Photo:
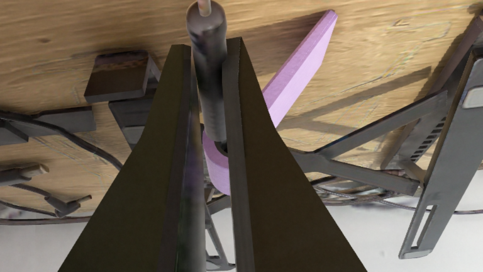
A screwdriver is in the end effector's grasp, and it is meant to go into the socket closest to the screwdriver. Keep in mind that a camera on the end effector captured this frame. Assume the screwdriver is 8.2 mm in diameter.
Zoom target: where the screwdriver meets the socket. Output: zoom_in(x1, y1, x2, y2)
zoom_in(160, 60, 280, 180)
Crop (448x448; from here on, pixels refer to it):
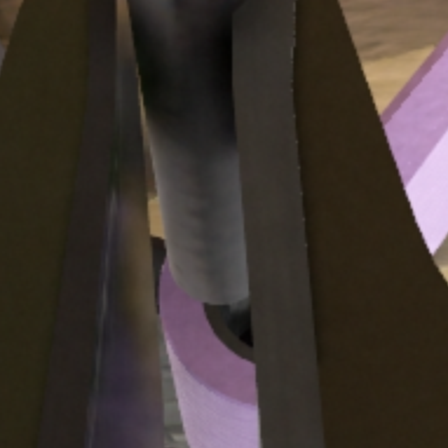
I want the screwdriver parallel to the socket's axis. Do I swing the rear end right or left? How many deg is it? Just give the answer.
0°
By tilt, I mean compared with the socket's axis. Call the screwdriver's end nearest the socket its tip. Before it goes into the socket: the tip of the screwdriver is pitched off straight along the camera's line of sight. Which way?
Toward the lens
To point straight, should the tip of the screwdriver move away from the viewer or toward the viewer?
away
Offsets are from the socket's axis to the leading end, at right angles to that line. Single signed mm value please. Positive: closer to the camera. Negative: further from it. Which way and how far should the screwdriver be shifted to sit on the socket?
-3.5
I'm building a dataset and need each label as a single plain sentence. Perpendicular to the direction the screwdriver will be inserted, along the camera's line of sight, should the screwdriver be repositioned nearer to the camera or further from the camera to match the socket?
It should be repositioned further from the camera.
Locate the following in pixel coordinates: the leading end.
[220, 261]
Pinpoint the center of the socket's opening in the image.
[282, 290]
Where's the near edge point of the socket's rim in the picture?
[286, 354]
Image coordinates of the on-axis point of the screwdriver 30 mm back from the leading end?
[201, 82]
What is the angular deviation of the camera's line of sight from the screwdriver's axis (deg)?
23°
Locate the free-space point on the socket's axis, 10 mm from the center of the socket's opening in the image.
[282, 252]
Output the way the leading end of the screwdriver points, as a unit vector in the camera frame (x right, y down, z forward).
[0.00, 0.37, 0.93]
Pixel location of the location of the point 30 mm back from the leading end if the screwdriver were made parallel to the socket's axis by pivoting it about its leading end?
[204, 102]
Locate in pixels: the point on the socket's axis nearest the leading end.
[282, 217]
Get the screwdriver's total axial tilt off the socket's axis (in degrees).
3°
